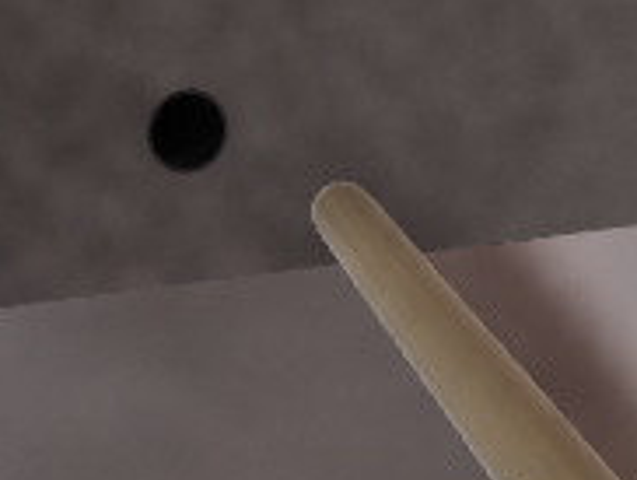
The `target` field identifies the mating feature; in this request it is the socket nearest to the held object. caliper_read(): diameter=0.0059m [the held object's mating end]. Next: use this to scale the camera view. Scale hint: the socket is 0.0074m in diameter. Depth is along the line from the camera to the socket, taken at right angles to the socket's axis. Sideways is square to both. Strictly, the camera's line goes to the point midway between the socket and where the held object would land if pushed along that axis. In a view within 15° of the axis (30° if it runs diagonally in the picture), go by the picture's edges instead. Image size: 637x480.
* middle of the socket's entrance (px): (187, 131)
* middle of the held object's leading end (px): (338, 206)
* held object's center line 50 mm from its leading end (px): (508, 421)
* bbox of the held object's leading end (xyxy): [309, 177, 367, 235]
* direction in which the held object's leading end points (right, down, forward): [-0.19, -0.26, 0.95]
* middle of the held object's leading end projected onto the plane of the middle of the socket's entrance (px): (271, 174)
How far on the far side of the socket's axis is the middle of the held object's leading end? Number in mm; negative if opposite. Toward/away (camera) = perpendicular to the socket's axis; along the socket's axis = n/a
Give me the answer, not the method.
10
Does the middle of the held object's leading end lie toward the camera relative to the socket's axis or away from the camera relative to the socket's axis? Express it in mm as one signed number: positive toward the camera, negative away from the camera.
-10
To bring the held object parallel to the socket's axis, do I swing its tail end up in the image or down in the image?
up
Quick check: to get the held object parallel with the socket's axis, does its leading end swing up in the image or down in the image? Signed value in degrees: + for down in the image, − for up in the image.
10
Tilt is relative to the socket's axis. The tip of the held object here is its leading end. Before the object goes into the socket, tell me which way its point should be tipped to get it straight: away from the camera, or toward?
Toward
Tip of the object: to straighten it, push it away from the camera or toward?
Toward
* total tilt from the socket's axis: 11°
